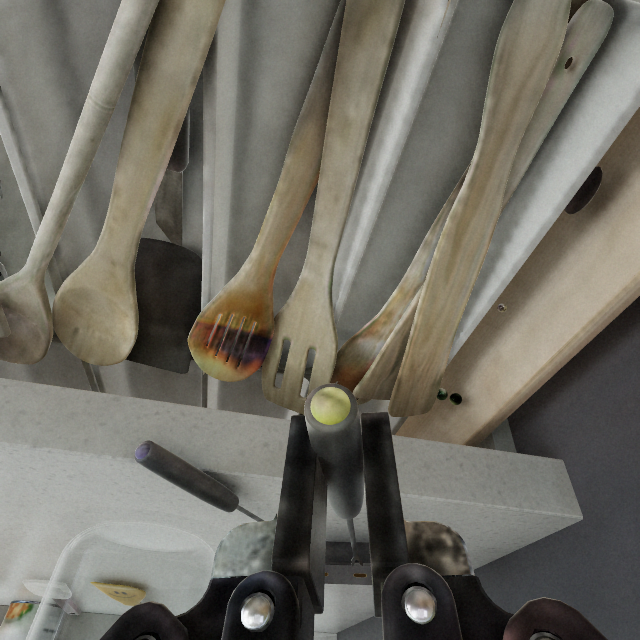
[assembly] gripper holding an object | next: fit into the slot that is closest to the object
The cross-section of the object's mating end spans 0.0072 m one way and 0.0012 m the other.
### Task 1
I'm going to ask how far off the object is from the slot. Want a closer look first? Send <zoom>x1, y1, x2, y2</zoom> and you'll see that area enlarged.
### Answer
<zoom>320, 510, 420, 610</zoom>
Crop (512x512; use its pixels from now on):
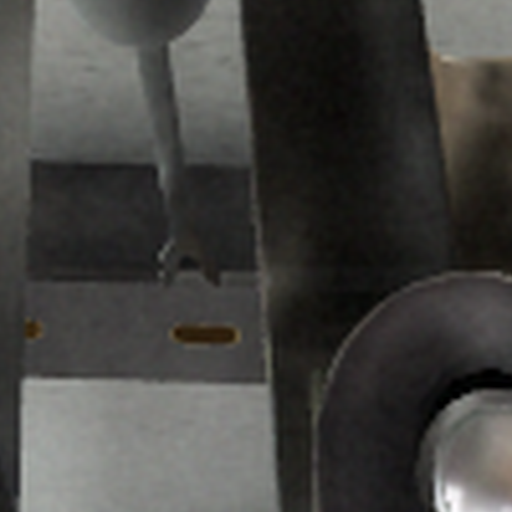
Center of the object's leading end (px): (191, 283)
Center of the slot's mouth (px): (205, 334)
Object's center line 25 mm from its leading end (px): (186, 252)
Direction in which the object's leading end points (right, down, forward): [0.09, 0.60, 0.80]
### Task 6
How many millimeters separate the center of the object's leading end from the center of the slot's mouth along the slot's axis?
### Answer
Unclear when looking along the axis: probably 0 to 27 mm. A side view would help.
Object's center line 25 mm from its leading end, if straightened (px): (191, 296)
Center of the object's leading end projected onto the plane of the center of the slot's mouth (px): (191, 275)
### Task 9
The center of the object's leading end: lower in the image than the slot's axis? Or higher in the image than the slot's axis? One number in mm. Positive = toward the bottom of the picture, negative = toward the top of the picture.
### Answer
-6.6
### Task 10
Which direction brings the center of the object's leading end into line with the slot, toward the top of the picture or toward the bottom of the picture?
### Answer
Down
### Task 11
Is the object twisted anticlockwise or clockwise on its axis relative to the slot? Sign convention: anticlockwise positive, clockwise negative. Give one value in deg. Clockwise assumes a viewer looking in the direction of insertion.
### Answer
+2
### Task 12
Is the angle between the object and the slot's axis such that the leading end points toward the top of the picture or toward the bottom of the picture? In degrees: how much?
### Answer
10° down
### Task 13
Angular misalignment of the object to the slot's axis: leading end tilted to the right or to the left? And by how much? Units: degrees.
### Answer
1° right
